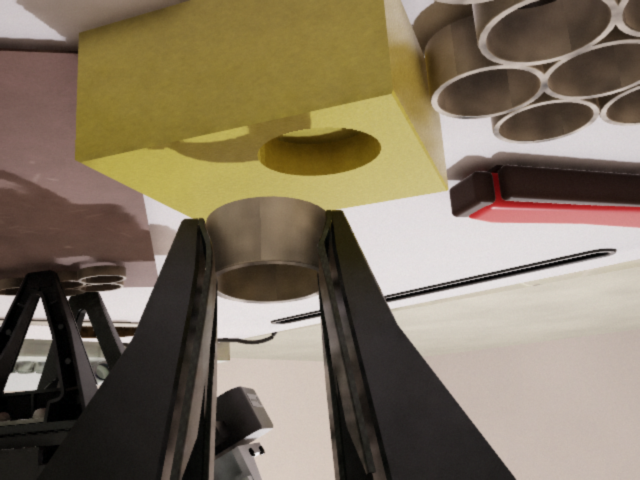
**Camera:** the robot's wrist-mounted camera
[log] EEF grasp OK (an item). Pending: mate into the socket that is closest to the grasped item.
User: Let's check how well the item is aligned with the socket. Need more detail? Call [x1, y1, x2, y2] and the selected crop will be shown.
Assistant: [90, 30, 460, 400]
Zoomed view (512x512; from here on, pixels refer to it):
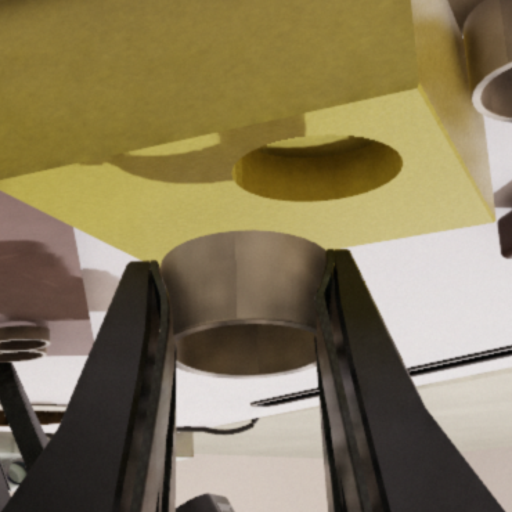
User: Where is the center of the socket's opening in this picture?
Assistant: (317, 171)
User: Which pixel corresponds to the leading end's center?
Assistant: (247, 268)
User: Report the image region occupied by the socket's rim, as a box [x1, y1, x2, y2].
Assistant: [232, 134, 402, 201]
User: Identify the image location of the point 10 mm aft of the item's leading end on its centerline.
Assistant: (248, 331)
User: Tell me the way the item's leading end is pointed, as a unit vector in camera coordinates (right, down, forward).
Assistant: [-0.05, -0.92, 0.39]
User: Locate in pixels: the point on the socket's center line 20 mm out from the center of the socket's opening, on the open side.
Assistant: (326, 297)
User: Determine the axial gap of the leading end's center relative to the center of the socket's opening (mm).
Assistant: 14.9
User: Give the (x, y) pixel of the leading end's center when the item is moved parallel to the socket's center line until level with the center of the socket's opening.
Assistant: (242, 175)
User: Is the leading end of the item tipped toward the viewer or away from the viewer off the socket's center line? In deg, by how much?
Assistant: 8 deg away
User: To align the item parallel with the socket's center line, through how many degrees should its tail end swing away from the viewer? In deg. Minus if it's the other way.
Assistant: 8
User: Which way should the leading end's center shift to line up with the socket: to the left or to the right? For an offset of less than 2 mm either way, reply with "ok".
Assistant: Right
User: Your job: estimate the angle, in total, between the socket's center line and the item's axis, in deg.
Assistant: 8
